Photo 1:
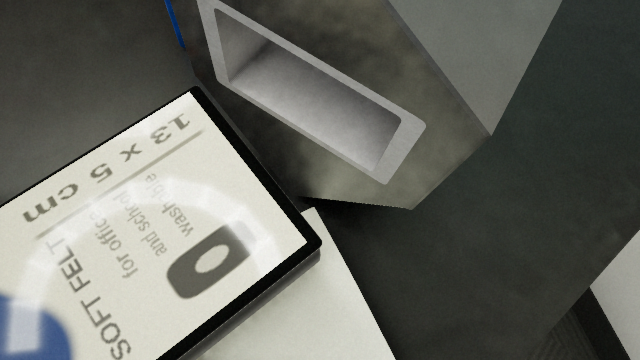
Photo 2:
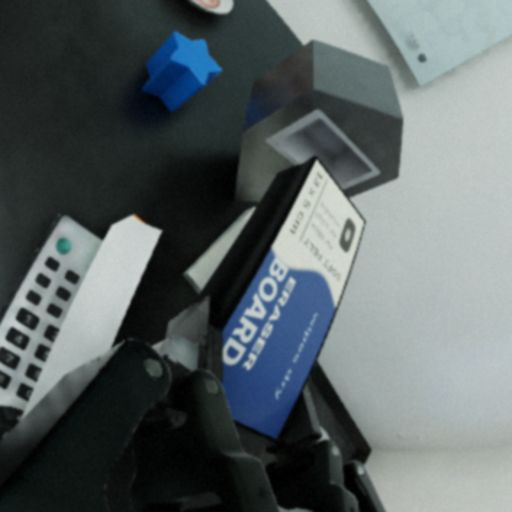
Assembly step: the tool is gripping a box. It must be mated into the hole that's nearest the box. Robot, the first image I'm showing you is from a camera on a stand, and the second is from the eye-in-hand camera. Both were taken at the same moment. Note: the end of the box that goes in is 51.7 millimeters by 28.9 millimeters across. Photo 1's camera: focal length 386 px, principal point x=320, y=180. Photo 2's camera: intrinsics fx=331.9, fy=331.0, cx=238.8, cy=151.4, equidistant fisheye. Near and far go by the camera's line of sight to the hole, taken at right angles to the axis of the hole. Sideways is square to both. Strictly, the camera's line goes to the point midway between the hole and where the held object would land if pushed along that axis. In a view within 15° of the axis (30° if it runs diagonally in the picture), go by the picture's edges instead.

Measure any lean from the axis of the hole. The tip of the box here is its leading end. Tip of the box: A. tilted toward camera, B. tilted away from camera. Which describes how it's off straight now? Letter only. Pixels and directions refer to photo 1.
A
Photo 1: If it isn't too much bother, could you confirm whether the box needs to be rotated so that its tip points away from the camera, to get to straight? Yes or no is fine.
Yes
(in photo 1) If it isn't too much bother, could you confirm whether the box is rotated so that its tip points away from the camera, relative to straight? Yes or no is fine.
No
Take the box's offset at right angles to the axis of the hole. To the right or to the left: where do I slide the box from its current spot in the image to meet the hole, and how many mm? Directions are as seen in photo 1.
To the left, 5.3 mm
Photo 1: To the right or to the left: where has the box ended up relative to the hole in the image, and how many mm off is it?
To the right, 5.3 mm
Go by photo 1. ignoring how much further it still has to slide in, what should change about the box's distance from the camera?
make it closer
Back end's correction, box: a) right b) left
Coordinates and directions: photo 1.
a
